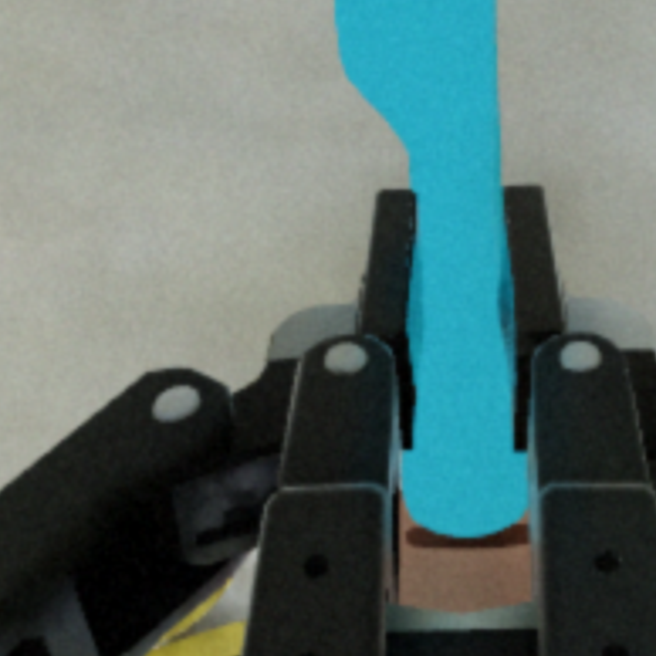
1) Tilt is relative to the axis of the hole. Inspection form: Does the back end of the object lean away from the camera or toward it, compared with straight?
The back end leans 14° toward the camera.
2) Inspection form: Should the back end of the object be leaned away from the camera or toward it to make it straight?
The back end should be leaned 14° away from the camera.
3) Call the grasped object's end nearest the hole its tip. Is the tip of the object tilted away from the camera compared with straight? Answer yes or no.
yes
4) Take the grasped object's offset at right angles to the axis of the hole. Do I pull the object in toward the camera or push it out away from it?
Push it out away from the camera, 3 mm.
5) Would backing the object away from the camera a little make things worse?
No
